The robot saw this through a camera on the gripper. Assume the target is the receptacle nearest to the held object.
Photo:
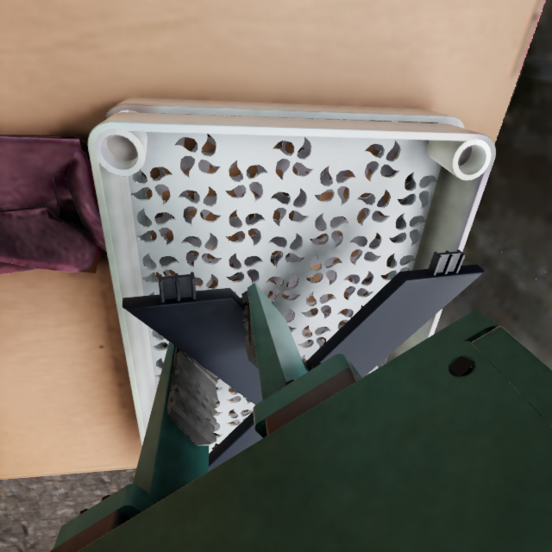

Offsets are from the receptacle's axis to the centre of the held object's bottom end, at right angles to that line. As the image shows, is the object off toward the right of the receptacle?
Yes

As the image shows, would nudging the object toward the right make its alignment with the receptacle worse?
Yes

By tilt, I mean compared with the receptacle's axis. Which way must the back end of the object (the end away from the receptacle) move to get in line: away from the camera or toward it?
Toward it

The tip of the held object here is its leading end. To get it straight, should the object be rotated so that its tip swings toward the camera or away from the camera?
Away from the camera

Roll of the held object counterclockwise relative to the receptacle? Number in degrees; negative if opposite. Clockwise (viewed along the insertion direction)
0

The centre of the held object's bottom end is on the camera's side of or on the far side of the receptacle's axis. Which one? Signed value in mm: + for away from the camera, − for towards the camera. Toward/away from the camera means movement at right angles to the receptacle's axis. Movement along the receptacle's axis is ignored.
-12.0

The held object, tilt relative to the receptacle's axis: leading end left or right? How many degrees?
left, 5°

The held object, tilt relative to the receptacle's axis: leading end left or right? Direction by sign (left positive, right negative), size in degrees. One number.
5
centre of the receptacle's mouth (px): [284, 379]
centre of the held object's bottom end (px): [298, 394]
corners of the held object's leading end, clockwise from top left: [118, 275], [483, 245], [391, 455], [162, 504]
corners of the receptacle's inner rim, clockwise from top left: [93, 128], [495, 141], [373, 496], [159, 520]
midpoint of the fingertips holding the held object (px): [228, 332]
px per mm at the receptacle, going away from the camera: 1.2
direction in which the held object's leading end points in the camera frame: [-0.25, -0.59, 0.77]
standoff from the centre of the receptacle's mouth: 23.5 mm
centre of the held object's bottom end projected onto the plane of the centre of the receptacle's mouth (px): [291, 362]
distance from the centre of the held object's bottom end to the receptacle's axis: 13.5 mm
